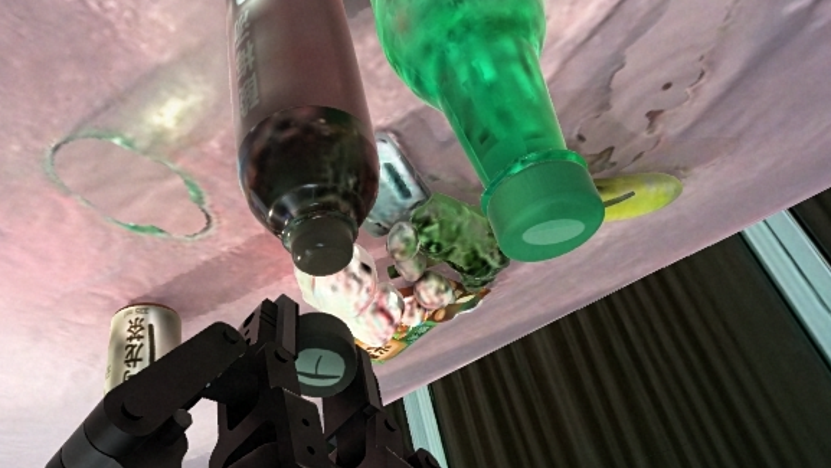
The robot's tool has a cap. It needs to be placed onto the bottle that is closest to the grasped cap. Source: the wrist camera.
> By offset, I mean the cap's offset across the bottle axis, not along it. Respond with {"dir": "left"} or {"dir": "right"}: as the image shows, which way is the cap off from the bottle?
{"dir": "left"}
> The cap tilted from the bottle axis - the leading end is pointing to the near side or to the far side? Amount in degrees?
27° to the far side
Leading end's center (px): [316, 343]
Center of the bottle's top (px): [324, 263]
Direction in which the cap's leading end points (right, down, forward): [-0.08, -0.50, 0.86]
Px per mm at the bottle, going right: 2.4
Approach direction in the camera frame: [-0.15, -0.83, 0.54]
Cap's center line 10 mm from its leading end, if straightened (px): [319, 366]
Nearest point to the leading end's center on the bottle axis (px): [336, 338]
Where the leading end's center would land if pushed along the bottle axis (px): [306, 268]
